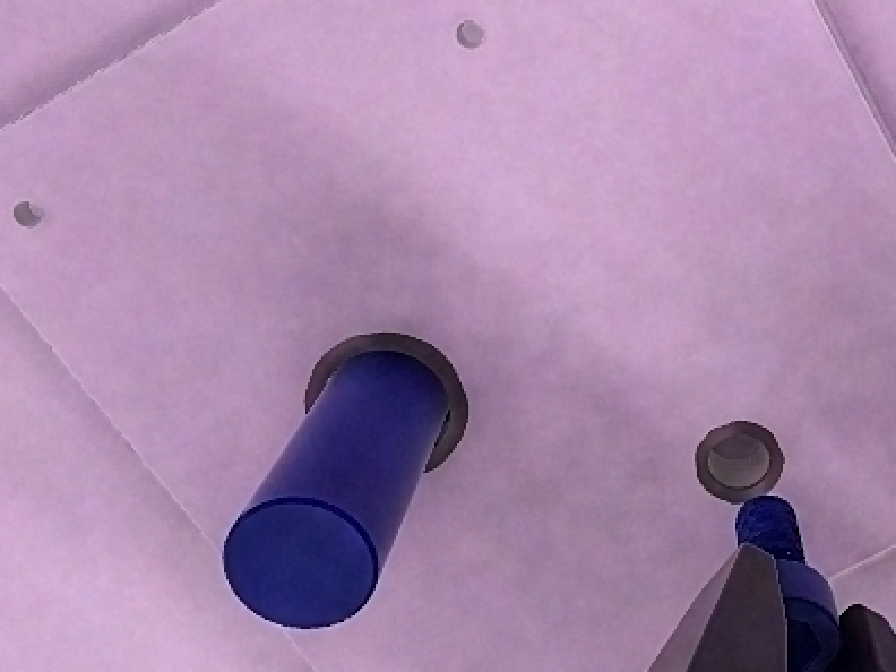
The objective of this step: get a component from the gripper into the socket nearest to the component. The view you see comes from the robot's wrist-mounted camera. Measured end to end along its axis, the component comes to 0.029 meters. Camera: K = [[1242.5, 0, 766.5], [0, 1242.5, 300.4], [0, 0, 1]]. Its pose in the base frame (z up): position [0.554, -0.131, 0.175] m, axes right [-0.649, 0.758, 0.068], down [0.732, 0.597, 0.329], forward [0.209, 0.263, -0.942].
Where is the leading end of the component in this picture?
(765, 519)

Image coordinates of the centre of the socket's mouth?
(739, 462)

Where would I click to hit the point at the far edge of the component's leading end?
(768, 547)

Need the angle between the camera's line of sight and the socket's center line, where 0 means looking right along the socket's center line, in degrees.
26.8

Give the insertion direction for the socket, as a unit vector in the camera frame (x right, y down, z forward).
[-0.07, -0.33, 0.94]

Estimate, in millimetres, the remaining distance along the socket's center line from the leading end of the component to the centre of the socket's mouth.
11.9 mm

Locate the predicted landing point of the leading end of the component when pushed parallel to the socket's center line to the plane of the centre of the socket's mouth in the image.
(760, 478)

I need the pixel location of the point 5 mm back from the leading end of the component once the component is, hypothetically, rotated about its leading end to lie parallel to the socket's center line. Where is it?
(768, 538)

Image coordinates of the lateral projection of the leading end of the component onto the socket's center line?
(743, 503)

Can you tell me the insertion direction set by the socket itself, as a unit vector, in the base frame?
[0.00, 0.00, -1.00]

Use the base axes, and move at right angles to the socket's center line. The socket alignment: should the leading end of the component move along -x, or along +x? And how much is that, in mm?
0.1 mm -x

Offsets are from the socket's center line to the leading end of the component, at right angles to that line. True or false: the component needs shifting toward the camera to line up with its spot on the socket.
True

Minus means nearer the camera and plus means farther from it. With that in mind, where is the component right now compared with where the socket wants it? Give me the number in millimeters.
+2.9 mm

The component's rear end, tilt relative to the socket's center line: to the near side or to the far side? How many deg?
0.0°

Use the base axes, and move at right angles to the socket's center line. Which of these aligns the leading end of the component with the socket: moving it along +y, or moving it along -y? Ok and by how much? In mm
4.0 mm -y

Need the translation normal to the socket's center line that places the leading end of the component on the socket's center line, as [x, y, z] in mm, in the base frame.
[-0.1, -4.0, 0.0]

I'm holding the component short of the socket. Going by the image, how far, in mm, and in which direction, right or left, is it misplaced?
2.7 mm, right

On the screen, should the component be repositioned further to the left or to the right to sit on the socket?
It should be repositioned further to the left.
